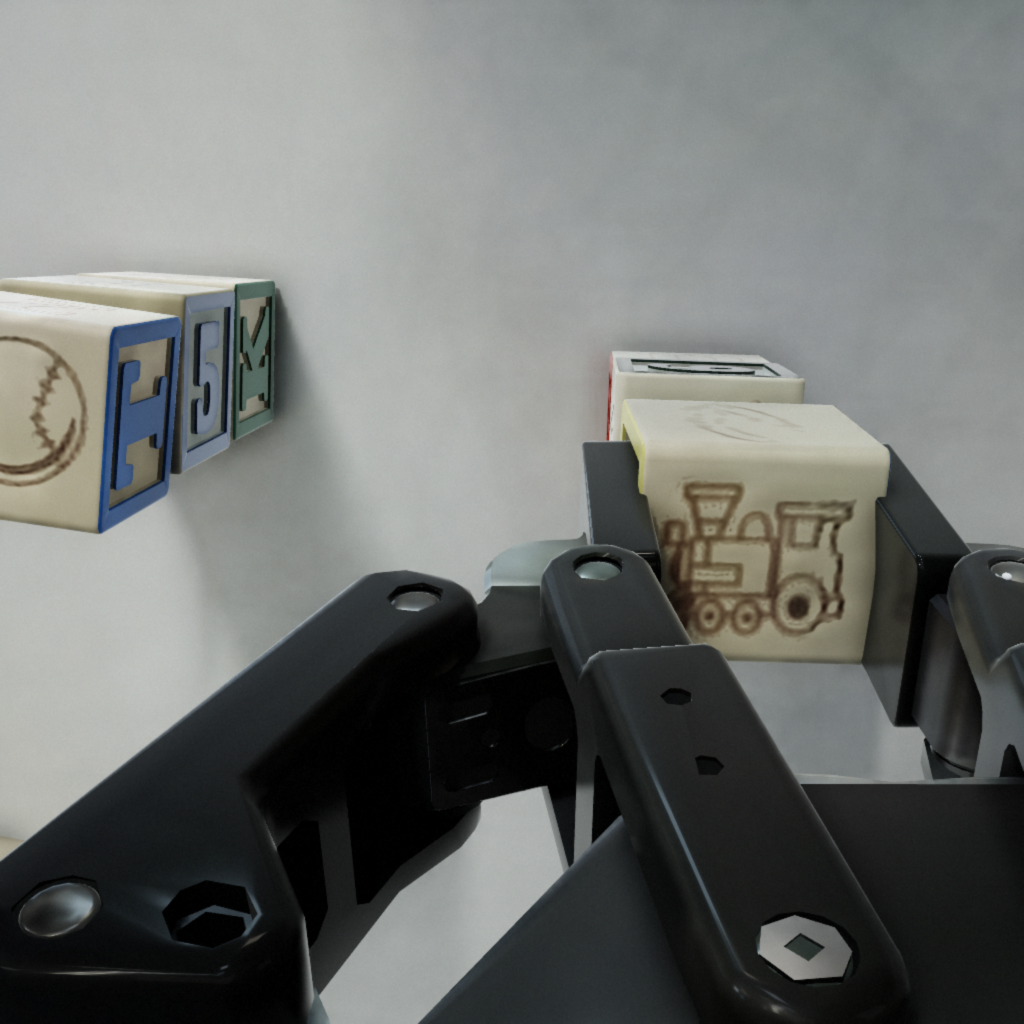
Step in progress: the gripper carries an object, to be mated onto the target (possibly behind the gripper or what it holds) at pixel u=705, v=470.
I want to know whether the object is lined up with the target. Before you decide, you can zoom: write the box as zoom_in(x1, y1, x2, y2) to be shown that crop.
zoom_in(460, 280, 890, 710)
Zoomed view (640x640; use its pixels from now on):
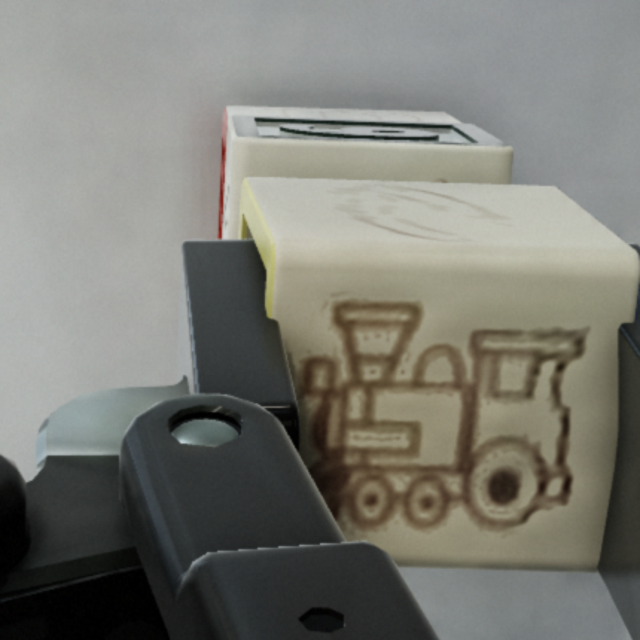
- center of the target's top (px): (365, 282)
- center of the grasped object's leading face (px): (386, 321)
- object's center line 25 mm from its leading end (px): (435, 401)
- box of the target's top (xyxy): [219, 134, 517, 427]
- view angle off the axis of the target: 11 deg
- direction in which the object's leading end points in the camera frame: [0.00, -0.28, 0.96]
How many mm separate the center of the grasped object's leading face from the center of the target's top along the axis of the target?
Can't tell exactly from nearly end-on: roughly 12 to 33 mm. A side view would help.
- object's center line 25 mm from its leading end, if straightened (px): (417, 378)
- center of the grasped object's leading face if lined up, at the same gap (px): (384, 318)
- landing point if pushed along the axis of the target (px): (367, 285)
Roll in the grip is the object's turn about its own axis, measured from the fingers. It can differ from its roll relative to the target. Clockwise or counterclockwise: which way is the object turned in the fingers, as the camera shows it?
clockwise
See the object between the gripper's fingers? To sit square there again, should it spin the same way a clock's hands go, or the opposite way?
It should spin the opposite way to a clock's hands, by 2°.
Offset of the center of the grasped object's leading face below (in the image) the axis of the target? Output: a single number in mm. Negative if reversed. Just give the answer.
0.2
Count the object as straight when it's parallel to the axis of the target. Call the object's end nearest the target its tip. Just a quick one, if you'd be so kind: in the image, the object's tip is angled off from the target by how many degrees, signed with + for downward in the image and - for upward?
-5°
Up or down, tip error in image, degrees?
Up 5°
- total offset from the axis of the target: 0.3 mm
